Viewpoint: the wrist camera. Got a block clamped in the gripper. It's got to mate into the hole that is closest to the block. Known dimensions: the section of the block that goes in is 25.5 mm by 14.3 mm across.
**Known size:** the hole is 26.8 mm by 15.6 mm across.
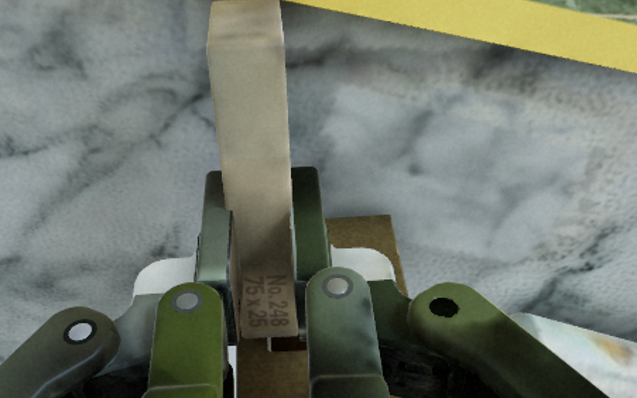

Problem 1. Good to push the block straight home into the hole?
Not yet. Swing the block's back end 7.8 degrees to the near side, pivoting on its leading end. Move the block 6.9 mm right. Then guide it straight in.
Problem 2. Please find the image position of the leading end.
(269, 304)
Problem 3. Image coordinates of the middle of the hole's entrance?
(295, 309)
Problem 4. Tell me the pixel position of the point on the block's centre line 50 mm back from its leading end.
(253, 135)
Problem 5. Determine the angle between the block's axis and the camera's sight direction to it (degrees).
47.0 degrees
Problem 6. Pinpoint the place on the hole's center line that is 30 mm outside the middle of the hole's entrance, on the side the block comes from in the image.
(291, 229)
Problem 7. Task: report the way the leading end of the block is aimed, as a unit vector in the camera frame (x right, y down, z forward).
[0.05, 0.78, 0.62]
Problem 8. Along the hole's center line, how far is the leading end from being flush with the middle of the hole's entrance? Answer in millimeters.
2.6 mm
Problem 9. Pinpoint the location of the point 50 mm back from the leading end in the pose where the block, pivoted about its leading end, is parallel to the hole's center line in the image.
(254, 153)
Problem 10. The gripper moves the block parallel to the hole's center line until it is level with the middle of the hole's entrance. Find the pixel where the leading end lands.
(269, 310)
